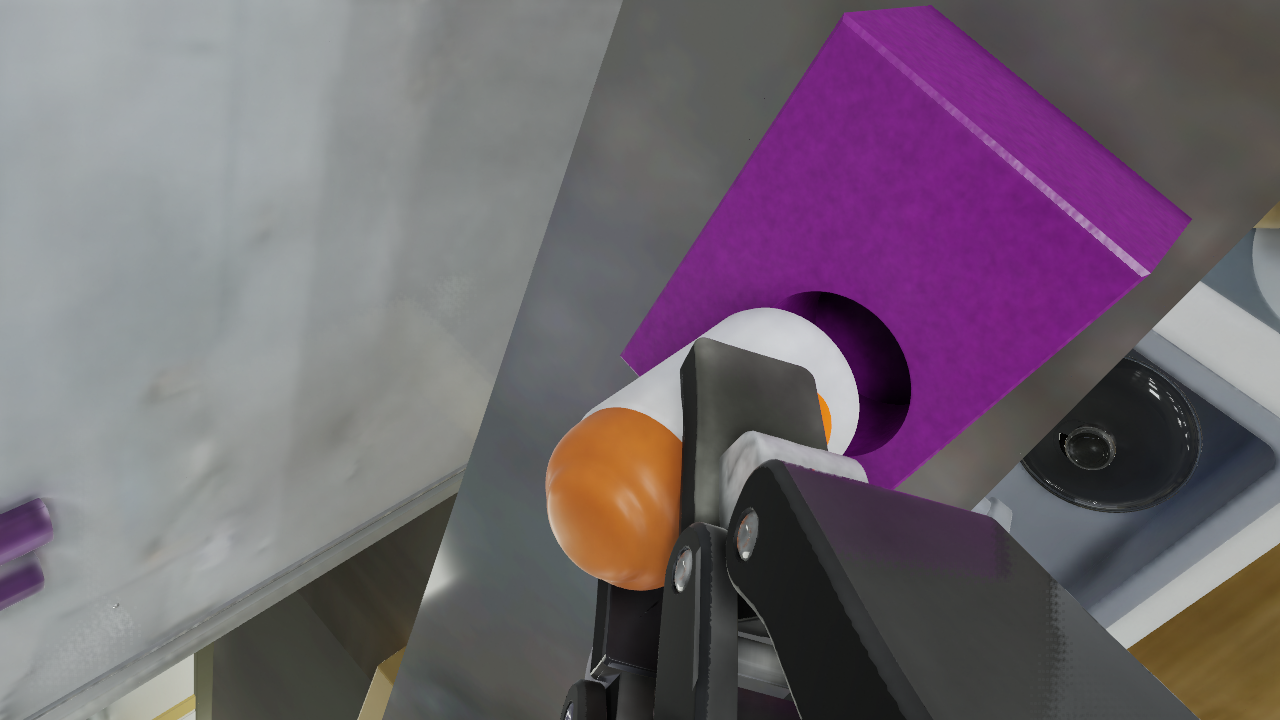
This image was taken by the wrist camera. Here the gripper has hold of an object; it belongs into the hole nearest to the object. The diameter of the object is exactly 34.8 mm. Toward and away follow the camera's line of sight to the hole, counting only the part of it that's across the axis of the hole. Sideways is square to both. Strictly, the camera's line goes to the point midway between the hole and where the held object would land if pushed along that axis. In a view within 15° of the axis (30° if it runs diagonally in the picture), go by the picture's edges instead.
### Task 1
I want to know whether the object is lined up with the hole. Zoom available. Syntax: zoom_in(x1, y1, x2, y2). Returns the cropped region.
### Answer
zoom_in(540, 140, 1030, 630)
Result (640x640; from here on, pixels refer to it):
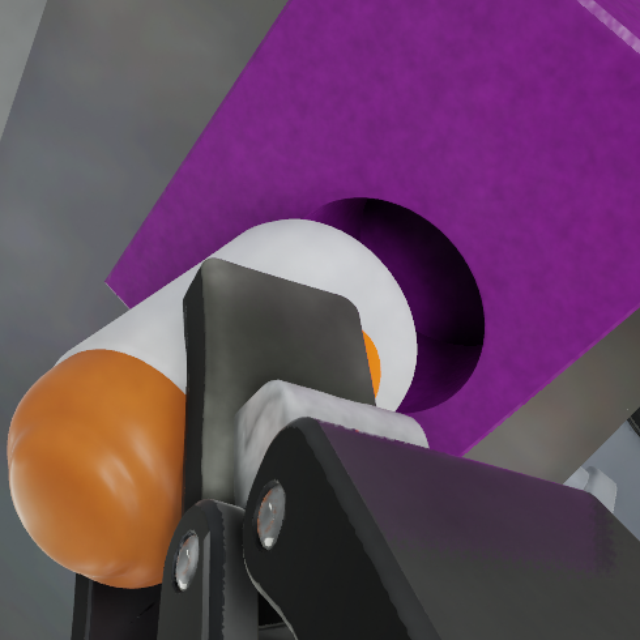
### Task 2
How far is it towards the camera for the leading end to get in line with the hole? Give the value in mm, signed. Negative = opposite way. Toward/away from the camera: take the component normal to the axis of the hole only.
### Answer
+3.4
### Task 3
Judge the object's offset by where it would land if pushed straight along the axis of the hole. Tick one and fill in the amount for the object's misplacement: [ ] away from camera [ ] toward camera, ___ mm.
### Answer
Away from camera, 3.4 mm
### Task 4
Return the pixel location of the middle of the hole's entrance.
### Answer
(373, 308)
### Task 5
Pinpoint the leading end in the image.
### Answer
(316, 322)
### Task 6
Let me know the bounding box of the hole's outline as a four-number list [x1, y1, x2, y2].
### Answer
[275, 197, 483, 413]
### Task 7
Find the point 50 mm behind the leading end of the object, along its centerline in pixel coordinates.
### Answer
(109, 474)
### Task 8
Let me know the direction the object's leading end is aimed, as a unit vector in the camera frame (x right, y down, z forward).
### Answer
[0.61, -0.34, 0.71]
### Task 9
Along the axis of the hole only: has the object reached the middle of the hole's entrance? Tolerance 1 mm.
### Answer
No
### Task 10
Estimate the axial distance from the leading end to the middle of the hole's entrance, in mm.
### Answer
9.3 mm
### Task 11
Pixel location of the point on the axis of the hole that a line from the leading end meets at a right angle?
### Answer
(344, 329)
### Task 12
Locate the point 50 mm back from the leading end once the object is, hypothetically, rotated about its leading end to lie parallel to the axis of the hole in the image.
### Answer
(106, 469)
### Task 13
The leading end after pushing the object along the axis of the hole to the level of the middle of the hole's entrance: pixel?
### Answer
(346, 302)
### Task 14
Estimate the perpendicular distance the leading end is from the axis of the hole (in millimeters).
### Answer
4.6 mm
